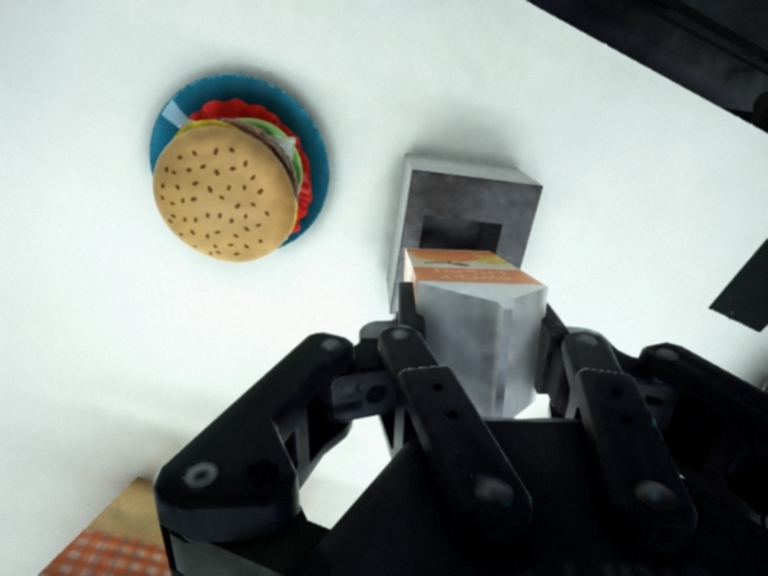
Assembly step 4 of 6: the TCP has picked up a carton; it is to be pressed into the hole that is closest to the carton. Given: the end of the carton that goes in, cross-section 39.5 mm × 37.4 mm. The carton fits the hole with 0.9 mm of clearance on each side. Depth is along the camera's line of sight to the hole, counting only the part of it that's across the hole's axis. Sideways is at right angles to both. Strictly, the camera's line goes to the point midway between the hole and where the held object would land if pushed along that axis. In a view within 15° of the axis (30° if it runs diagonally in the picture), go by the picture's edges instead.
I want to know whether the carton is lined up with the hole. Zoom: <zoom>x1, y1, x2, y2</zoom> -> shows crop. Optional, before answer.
<zoom>260, 100, 730, 570</zoom>
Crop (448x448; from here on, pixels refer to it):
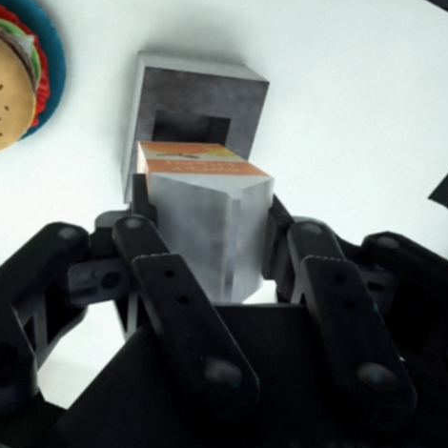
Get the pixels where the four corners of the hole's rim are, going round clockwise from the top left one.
[156, 109], [231, 118], [215, 183], [145, 175]
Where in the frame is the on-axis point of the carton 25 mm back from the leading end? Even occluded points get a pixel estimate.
[184, 191]
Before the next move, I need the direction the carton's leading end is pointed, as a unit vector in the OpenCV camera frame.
[0.00, -0.21, 0.98]
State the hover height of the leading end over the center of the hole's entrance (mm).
33
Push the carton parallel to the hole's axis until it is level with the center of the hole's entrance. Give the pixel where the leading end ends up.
[167, 154]
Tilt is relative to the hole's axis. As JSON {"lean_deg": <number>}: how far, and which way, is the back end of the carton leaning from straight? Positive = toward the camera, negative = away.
{"lean_deg": 13}
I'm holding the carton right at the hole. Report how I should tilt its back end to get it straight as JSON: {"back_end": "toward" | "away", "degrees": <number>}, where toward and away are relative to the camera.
{"back_end": "away", "degrees": 13}
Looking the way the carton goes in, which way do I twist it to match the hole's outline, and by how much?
Clockwise, 5°
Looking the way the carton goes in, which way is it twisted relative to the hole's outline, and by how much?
Counterclockwise, 5°
